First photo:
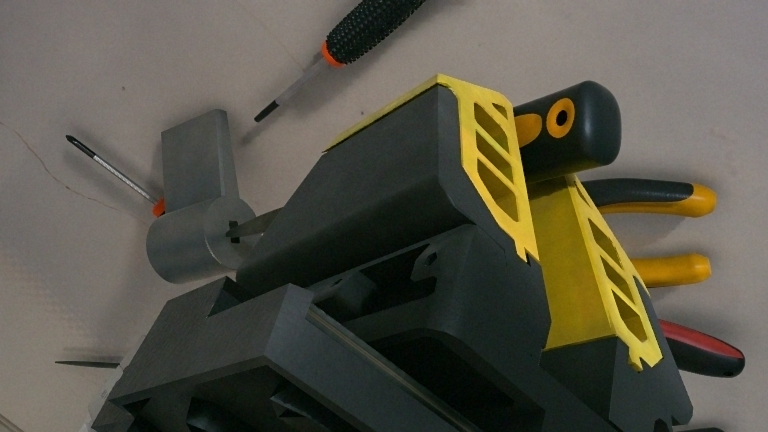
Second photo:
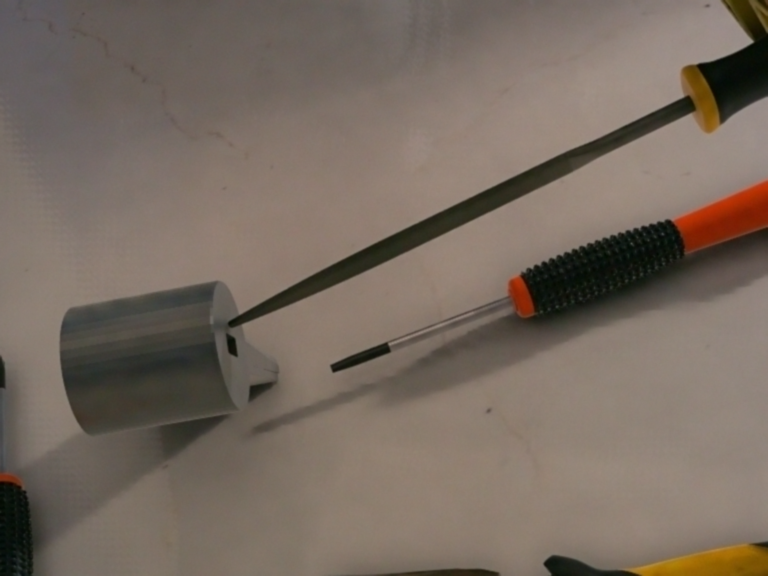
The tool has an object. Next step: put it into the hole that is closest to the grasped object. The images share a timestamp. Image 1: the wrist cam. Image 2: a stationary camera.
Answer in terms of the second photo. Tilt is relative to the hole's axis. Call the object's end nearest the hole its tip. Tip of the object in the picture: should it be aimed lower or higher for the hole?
higher
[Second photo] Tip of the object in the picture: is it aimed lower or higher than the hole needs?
lower
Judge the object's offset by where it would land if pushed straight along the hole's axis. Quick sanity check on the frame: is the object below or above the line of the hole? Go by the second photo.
Above
